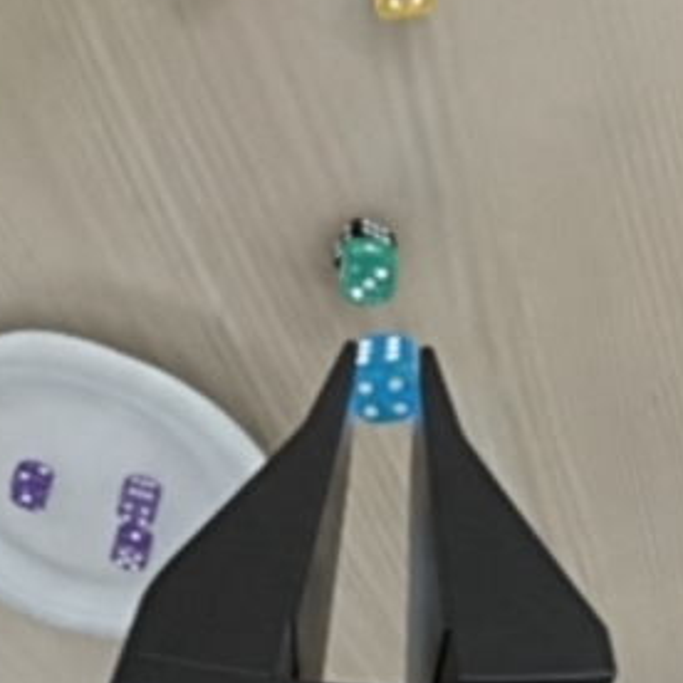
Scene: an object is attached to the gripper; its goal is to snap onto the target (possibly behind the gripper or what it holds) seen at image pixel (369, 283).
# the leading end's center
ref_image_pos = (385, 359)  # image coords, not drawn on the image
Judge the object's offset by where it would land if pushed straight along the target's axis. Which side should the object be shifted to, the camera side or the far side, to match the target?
The far side, 2.1 mm.
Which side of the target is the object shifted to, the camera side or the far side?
The camera side, 2.1 mm.
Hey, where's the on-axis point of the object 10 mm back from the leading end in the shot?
(383, 386)
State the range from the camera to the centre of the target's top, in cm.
19.4 cm
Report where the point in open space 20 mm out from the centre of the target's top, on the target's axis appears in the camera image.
(373, 323)
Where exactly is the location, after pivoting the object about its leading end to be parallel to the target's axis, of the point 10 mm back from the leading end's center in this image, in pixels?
(389, 386)
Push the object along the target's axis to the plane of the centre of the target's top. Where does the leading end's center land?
(374, 275)
